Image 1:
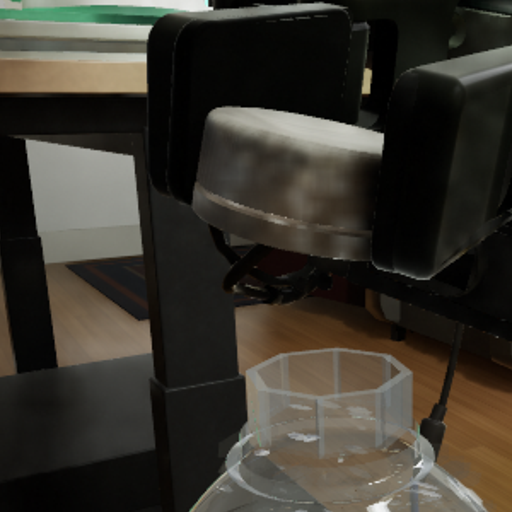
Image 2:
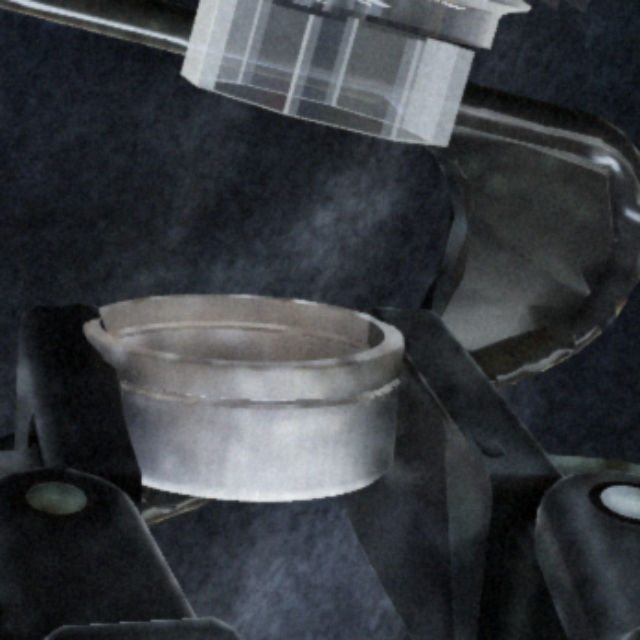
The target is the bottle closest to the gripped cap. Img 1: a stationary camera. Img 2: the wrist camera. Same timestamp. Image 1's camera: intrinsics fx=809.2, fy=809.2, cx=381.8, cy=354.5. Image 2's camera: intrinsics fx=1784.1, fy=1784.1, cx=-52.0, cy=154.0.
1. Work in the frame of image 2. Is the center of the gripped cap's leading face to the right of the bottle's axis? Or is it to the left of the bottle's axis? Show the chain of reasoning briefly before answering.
Leading end at (240, 326), bottle at (311, 109)
Gap along the axis ≈ 20.8 mm
Pushed straight on, it lands at (302, 102)
Its miss has a component of 10.0 px to the left
Scale that way ≈ 11.79 px/mm
Offset = 10.0 / 11.79 = 0.8 mm
Answer: left
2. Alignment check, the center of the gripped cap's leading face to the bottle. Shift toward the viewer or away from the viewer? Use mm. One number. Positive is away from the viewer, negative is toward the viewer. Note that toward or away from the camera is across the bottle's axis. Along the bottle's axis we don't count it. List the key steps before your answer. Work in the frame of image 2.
Image 2: leading end at (240, 326), bottle at (311, 109)
Image 1: leading end at (306, 225), bottle at (328, 371)
Let g be the gap along the axis, d the offset away from image 2's camera, and s the offset to the right in image 2
s ≈ -0.9 mm
In image 2 it looks 20.4 mm out along the axis: 1.0 g - 0.08 d = 20.4
In image 1 it looks -2.2 mm across the axis (right is positive): -0.27 d + 0.96 s = -2.2
Solving: g = 20.8 mm, d = 4.9 mm
Answer: -4.9
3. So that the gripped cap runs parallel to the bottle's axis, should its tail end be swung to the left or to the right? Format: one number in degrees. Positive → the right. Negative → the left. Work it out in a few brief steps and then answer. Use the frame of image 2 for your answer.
Leading end at (240, 326)
10 mm back along its center line: (236, 435)
If it were straight, that would be at (211, 431)
The difference has a component of 25.2 px to the right
At about 11.28 px/mm, that's 25.2 / 11.28 = 2.2 mm
Its tail end leans asin(2.2 / 10) = 13° that way, so its leading end points to the left
Answer: -13
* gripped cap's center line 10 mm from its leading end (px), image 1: (321, 145)
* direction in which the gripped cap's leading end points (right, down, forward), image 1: [-0.21, 0.91, 0.35]
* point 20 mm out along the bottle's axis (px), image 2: (249, 332)
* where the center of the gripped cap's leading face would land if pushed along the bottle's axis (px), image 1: (312, 382)
